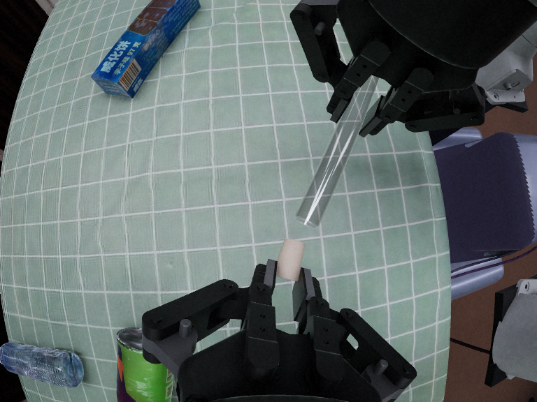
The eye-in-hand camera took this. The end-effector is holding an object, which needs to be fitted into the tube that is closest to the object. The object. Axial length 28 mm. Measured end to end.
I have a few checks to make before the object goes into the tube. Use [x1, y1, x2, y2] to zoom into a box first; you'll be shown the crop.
[240, 180, 340, 280]
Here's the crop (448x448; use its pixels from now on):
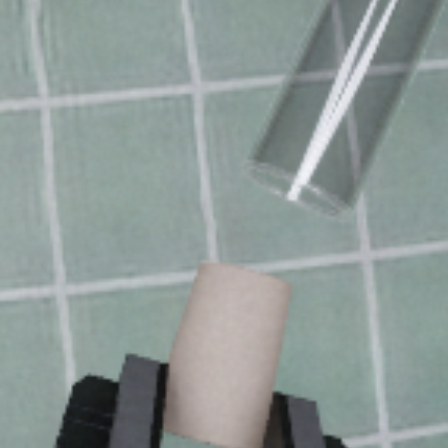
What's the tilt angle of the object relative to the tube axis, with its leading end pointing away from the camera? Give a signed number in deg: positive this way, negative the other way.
+1
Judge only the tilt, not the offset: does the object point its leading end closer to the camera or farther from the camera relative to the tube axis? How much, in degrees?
farther, 1°
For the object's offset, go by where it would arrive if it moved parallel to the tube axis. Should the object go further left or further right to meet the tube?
right
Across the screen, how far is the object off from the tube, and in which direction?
2 mm to the left
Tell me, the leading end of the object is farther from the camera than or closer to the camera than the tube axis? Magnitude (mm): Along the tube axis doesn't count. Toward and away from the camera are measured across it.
Unclear from this view: somewhere between 5 mm closer and 8 mm farther. A closer look or another angle would help.
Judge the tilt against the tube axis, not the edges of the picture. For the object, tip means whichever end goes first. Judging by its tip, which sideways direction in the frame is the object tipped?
Left
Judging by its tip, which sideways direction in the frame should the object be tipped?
Right
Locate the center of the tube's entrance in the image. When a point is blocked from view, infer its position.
[294, 195]
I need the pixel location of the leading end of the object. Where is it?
[246, 272]
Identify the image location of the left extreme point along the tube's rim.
[245, 172]
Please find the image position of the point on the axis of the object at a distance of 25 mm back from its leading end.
[207, 423]
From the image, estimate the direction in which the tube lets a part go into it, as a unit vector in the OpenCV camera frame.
[0.44, -0.88, 0.18]
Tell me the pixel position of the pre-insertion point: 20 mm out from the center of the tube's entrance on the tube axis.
[240, 307]
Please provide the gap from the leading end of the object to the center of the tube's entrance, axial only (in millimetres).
14 mm
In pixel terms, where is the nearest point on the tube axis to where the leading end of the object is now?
[256, 275]
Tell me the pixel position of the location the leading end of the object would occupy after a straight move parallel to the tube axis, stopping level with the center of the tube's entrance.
[284, 194]
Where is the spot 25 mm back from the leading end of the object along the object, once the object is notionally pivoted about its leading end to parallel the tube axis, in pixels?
[178, 412]
